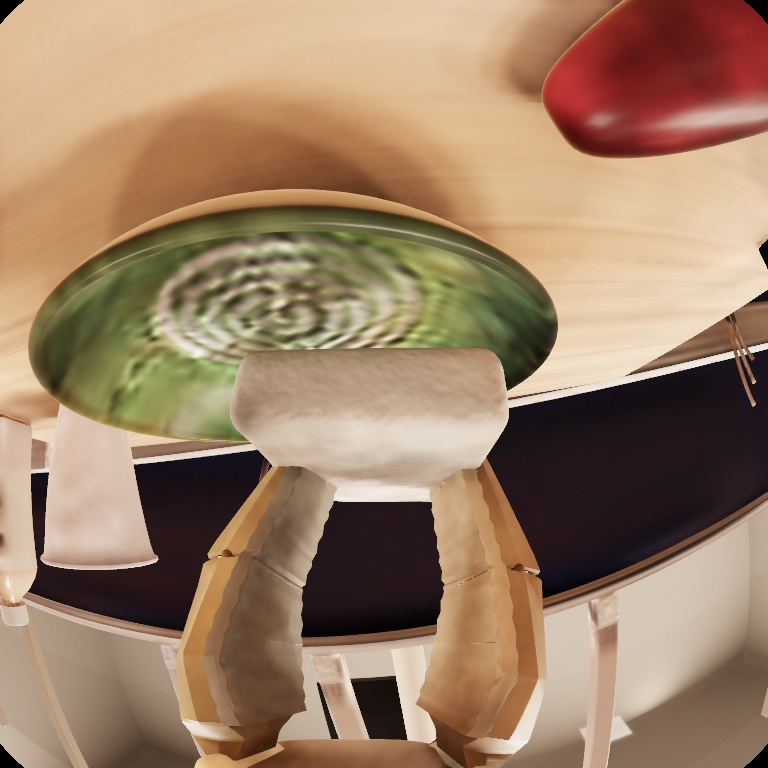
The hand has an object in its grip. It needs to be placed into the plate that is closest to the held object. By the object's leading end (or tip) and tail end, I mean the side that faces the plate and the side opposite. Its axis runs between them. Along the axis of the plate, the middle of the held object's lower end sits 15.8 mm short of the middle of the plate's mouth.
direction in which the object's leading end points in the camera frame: [0.00, -0.89, 0.45]
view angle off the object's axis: 69.1°

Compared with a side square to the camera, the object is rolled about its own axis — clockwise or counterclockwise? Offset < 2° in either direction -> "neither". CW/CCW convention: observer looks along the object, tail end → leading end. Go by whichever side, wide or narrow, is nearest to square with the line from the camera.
counterclockwise
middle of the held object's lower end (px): [373, 422]
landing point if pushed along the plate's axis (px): [367, 380]
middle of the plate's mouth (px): [293, 398]
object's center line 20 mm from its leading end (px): [373, 476]

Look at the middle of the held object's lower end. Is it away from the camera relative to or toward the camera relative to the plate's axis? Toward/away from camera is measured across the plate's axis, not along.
toward

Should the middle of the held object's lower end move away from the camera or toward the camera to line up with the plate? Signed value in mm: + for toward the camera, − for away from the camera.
-13.3
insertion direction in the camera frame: [-0.15, -0.95, 0.29]

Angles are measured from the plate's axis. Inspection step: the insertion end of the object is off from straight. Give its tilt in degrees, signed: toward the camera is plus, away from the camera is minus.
-9.3°

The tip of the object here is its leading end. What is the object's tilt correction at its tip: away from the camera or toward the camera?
The tip needs 9.3° toward the camera.

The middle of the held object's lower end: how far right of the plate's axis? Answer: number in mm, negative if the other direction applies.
29.3

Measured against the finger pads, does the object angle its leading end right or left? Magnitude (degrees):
right, 2.1°
